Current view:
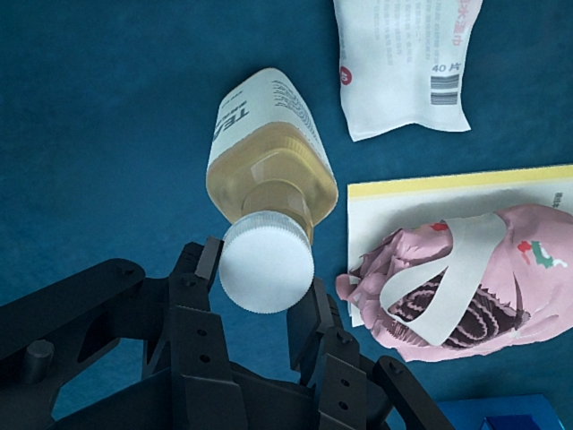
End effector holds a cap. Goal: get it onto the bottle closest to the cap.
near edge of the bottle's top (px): (275, 205)
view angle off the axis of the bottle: 34°
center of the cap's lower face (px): (265, 254)
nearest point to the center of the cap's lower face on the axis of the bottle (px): (278, 251)
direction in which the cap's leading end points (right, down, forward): [-0.06, -0.28, 0.96]
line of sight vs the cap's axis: 21°
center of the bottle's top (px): (277, 237)
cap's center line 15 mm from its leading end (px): (266, 268)
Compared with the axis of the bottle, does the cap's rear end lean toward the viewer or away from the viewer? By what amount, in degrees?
toward, 15°
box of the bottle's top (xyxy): [240, 205, 313, 265]
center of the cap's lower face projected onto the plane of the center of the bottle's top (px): (265, 239)
